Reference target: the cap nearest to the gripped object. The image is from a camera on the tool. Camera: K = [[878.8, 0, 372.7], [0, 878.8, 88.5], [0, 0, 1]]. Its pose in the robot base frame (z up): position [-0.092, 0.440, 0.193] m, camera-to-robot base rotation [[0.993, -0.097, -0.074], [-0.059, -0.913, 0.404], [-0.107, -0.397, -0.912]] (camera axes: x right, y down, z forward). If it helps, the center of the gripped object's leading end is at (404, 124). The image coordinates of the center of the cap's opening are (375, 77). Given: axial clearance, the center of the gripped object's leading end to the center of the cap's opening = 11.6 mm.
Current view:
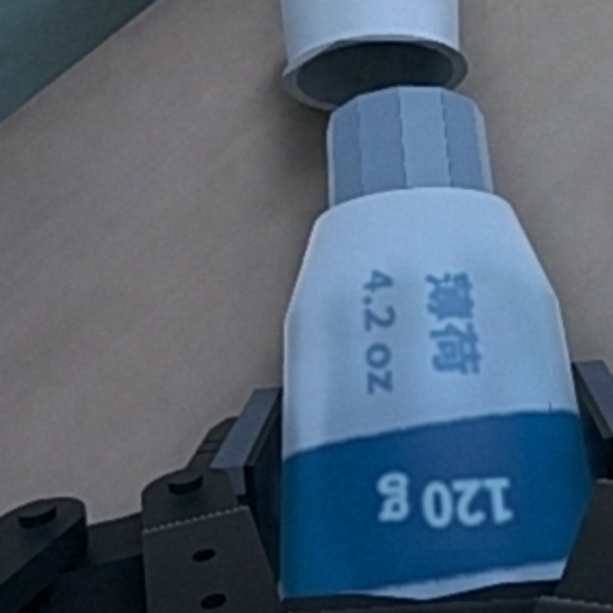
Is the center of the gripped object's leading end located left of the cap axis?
no

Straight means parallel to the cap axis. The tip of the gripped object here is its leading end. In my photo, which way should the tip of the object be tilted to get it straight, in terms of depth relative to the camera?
Toward the camera

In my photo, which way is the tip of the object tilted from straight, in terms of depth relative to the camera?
Away from the camera

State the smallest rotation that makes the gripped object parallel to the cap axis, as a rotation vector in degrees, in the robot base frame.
[6, 0, 0]

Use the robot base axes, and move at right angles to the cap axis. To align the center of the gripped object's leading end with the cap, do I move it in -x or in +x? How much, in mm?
-x, 5.5 mm

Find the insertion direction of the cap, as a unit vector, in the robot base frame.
[-0.01, 1.00, 0.00]

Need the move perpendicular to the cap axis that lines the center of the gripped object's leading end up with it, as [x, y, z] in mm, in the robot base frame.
[-5.5, 0.0, -0.4]

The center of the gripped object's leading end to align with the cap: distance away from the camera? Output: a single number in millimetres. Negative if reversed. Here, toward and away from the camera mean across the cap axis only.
0.7

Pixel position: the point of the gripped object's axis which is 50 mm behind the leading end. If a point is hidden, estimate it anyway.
(425, 369)

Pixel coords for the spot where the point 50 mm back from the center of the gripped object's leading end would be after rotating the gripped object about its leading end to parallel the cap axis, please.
(426, 374)

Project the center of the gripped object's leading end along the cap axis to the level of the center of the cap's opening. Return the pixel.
(400, 73)

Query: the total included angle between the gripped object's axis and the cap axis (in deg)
6°
